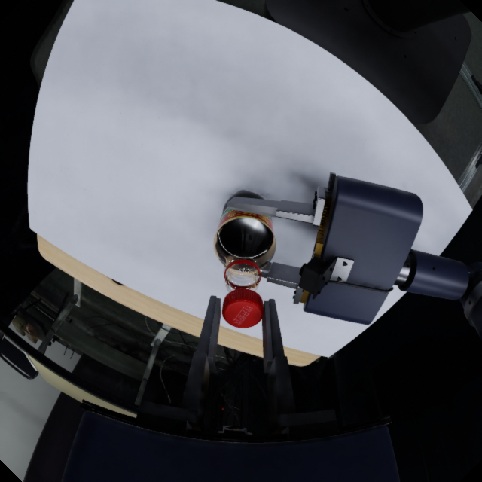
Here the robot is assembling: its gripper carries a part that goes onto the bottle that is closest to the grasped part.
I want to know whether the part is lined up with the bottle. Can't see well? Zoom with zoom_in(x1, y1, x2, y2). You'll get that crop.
zoom_in(200, 240, 300, 340)
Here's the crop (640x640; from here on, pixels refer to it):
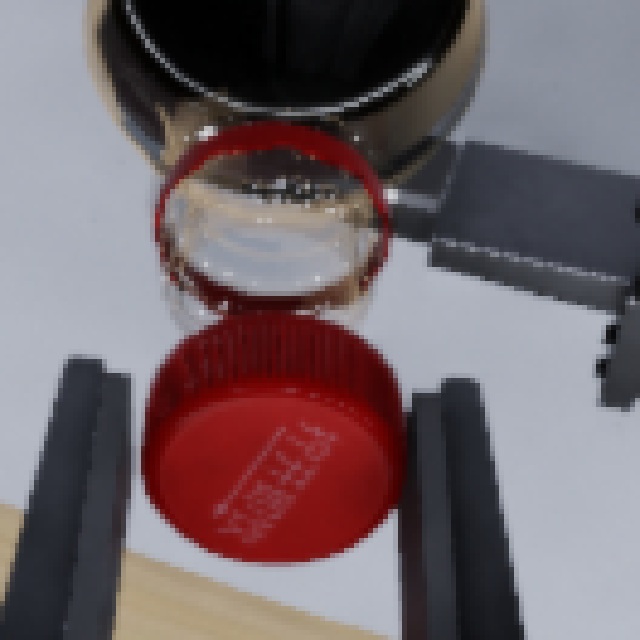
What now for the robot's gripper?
Swing the part's back end 6° farther from the camera, pivoting on its leading end. Move the part 1.7 mm left and 5.7 mm closer to the camera. Then slide it straight on.
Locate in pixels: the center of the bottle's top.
(267, 298)
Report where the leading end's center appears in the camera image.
(275, 410)
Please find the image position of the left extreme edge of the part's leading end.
(147, 402)
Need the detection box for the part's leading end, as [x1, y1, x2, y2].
[147, 308, 403, 500]
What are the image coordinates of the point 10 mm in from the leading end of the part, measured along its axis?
(273, 467)
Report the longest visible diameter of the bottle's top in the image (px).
208 px
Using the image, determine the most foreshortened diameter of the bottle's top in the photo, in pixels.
151 px
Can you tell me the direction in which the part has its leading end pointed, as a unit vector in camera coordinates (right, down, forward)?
[0.03, -0.42, 0.91]
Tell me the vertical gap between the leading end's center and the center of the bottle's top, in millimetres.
13.1 mm
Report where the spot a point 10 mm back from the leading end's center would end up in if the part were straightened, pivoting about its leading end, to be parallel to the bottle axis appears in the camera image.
(272, 474)
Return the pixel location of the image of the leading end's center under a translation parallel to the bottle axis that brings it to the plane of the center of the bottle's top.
(280, 332)
